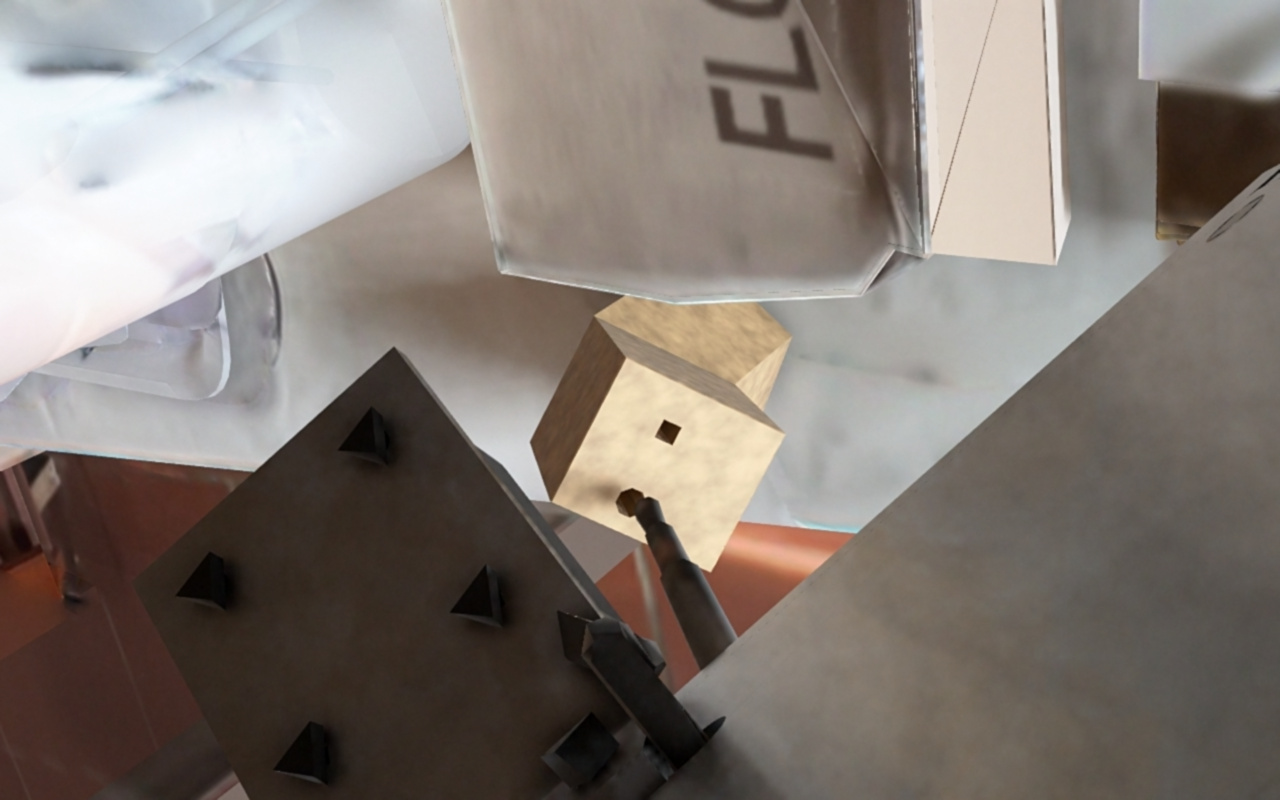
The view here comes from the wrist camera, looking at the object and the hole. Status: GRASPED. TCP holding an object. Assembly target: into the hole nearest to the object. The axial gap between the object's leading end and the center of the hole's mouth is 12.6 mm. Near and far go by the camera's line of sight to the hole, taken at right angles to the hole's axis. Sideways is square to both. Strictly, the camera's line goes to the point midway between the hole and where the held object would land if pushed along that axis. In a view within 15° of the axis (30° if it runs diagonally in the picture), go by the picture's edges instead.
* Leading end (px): x=646, y=508
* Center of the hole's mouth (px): x=630, y=502
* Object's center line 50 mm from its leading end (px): x=683, y=584
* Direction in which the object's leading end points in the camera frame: [-0.15, -0.23, 0.96]
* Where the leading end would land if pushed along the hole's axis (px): x=637, y=492
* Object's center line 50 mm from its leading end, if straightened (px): x=690, y=588
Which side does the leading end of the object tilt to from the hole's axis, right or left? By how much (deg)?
Right, 1°
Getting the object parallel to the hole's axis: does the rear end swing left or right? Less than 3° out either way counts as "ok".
ok
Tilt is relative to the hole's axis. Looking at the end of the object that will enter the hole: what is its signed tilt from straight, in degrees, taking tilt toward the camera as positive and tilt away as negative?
-2°
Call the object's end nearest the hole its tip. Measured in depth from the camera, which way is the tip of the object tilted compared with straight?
Away from the camera
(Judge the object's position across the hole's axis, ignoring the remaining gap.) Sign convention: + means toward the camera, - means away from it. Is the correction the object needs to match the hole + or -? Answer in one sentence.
The correction is -.
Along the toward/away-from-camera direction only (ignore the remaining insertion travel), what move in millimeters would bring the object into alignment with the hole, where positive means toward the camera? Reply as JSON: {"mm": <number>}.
{"mm": -2}
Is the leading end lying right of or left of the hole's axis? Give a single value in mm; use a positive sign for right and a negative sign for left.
3
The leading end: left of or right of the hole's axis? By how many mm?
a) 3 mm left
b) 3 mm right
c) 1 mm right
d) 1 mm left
b
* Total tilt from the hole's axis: 2°
